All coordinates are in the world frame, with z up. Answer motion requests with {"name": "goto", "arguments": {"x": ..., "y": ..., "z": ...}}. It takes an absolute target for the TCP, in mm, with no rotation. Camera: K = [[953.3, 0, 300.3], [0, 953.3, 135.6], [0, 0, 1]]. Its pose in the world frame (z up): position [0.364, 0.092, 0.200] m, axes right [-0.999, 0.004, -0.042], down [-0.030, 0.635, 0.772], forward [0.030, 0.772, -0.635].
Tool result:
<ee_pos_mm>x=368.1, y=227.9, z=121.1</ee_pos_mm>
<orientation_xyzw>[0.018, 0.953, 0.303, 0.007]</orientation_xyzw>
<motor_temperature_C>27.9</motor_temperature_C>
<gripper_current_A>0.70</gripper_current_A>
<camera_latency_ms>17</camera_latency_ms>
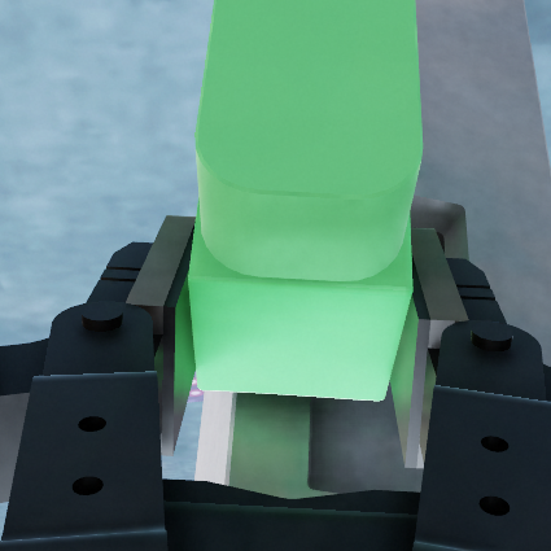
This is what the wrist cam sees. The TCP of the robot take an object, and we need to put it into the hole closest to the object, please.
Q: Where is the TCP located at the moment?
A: x=368.1, y=227.9, z=121.1

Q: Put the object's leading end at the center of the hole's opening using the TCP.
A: {"name": "goto", "arguments": {"x": 349.5, "y": 238.7, "z": 133.4}}
